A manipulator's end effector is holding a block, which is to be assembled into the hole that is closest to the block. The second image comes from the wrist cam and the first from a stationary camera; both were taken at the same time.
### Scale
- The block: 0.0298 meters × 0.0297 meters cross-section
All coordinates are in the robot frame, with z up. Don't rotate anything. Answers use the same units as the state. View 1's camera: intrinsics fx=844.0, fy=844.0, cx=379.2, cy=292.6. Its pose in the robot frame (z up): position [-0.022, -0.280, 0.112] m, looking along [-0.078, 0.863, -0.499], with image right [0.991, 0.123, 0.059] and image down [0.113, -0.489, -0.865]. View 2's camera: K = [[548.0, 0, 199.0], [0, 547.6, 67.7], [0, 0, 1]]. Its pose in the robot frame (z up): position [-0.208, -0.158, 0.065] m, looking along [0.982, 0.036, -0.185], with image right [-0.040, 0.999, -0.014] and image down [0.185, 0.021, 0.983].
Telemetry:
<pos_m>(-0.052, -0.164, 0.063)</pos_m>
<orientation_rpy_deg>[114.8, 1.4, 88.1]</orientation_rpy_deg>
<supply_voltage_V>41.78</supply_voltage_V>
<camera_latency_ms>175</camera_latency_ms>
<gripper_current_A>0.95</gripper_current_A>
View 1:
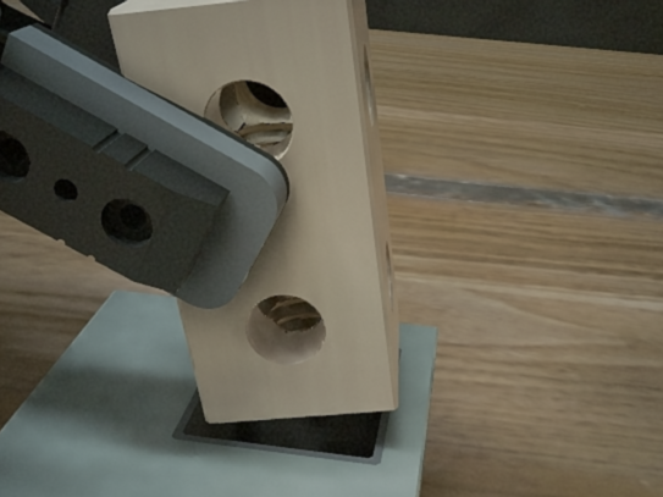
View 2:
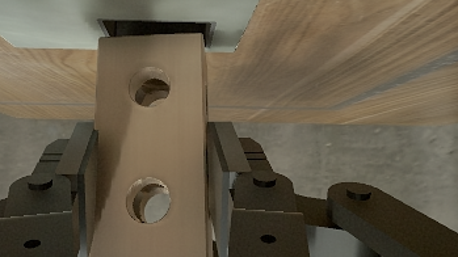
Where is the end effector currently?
(-0.052, -0.164, 0.063)
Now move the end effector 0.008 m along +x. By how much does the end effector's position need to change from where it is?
(0.008, 0.000, 0.000)
